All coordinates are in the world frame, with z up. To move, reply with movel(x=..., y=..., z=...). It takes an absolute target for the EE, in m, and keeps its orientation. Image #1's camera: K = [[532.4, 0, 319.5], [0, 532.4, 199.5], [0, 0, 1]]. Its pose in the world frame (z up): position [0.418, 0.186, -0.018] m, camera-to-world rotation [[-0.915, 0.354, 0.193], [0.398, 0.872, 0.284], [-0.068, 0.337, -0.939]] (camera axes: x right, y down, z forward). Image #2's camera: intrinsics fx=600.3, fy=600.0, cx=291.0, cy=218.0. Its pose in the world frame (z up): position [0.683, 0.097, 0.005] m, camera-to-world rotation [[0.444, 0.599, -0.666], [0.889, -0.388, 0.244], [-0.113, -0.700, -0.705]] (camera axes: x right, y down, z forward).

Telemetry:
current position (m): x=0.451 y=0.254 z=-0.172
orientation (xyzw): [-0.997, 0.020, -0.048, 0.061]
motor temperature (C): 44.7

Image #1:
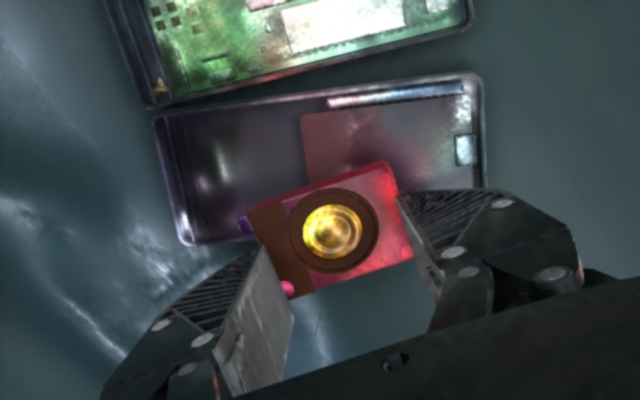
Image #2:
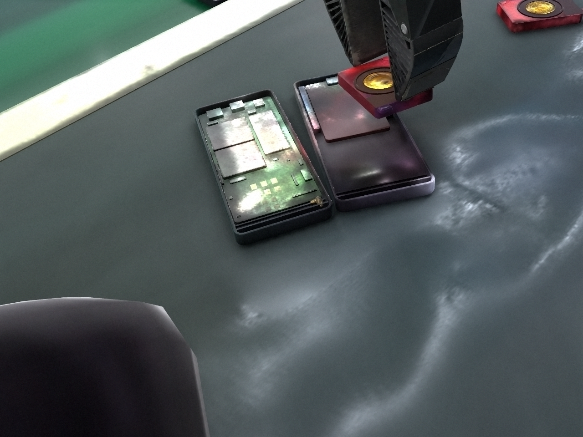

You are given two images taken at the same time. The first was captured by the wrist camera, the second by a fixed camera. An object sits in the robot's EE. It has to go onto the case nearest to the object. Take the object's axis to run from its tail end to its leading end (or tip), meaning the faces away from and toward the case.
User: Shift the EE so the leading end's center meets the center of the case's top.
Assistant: movel(x=0.450, y=0.237, z=-0.188)
